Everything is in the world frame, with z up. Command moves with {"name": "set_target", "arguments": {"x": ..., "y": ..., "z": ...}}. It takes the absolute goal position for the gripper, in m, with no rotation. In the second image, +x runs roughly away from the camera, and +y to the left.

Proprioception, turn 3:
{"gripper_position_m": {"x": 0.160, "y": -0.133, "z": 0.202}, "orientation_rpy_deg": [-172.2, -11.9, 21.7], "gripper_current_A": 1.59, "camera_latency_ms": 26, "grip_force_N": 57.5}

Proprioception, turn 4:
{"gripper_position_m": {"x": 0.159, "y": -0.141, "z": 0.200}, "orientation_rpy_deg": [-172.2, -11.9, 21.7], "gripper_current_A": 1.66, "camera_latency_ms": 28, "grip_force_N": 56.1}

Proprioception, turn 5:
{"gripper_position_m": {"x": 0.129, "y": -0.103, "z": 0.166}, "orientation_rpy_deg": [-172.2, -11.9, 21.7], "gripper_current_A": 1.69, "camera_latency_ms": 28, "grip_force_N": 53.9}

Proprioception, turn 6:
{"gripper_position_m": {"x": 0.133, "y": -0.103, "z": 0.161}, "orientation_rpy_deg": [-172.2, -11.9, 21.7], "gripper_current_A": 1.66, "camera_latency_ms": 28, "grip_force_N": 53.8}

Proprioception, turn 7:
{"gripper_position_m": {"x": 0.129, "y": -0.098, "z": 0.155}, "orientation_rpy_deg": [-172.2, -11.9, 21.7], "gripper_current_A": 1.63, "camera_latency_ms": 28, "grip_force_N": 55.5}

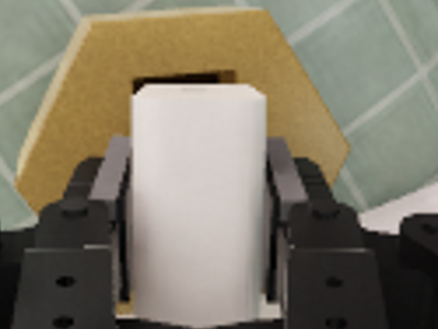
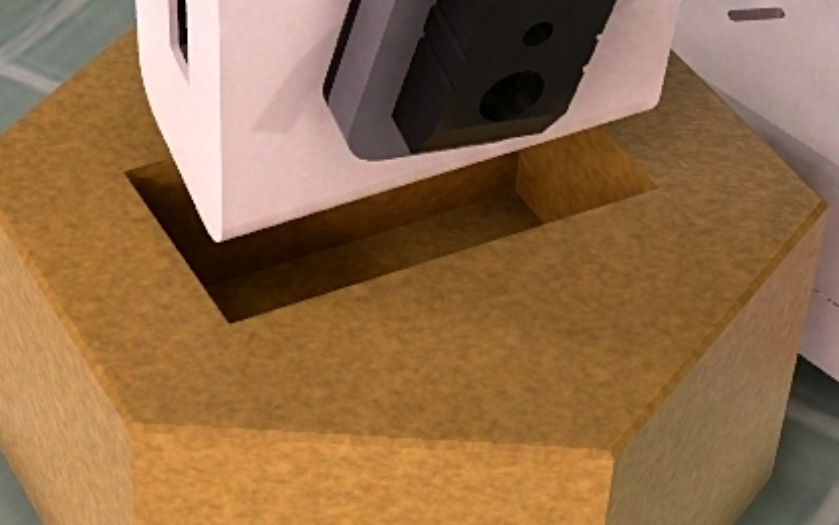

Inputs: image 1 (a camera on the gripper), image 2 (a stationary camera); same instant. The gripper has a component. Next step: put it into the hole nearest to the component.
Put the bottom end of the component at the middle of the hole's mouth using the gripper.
{"name": "set_target", "arguments": {"x": 0.129, "y": -0.098, "z": 0.145}}
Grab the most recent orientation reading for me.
[-172.2, -11.9, 21.7]
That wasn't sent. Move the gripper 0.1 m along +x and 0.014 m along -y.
{"name": "set_target", "arguments": {"x": 0.229, "y": -0.112, "z": 0.155}}
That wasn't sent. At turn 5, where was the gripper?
{"x": 0.129, "y": -0.103, "z": 0.166}
